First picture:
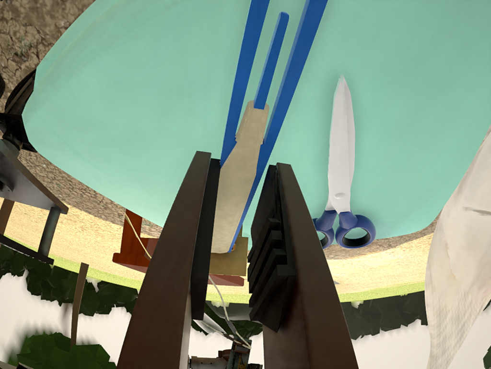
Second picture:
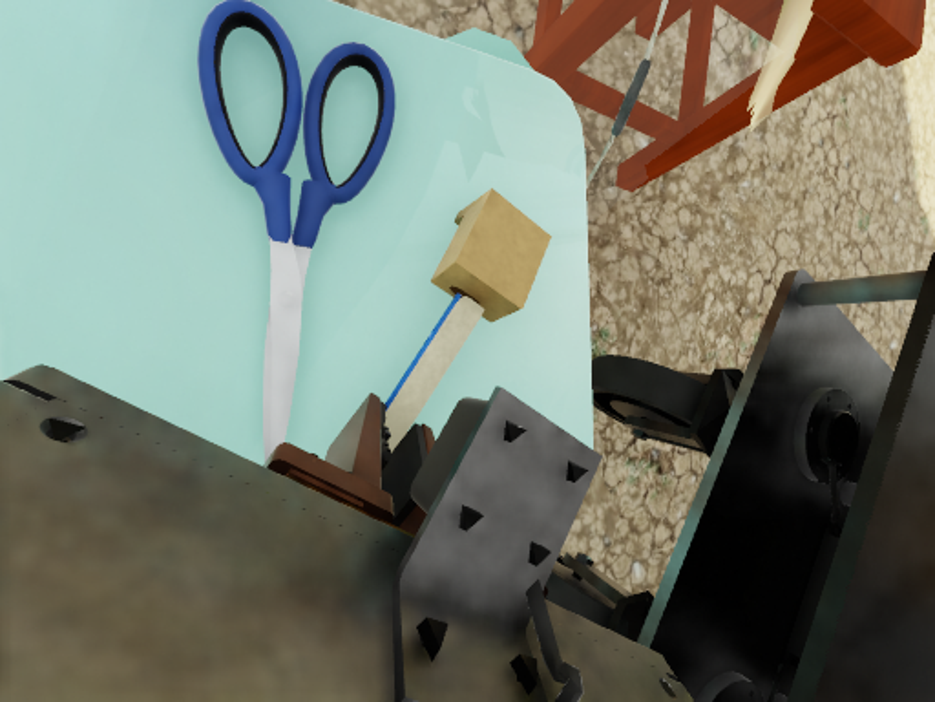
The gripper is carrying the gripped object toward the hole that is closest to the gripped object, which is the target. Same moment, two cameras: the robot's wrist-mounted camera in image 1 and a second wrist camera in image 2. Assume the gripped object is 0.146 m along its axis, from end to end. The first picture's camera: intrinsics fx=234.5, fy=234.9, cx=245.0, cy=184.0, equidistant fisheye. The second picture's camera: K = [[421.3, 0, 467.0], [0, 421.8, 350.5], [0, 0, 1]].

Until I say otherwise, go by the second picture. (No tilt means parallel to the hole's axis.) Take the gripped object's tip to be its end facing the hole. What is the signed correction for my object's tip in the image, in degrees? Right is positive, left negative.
-8°
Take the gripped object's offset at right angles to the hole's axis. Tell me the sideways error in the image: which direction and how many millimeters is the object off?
Right, 3 mm
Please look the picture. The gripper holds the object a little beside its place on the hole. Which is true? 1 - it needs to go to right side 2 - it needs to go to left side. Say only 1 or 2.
2
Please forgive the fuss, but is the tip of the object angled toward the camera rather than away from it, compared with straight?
Yes
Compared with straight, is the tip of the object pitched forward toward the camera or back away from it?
The tip is pitched forward toward the camera.
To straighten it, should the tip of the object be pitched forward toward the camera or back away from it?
The tip should be pitched back away from the camera.
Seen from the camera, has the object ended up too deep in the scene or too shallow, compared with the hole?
Too shallow
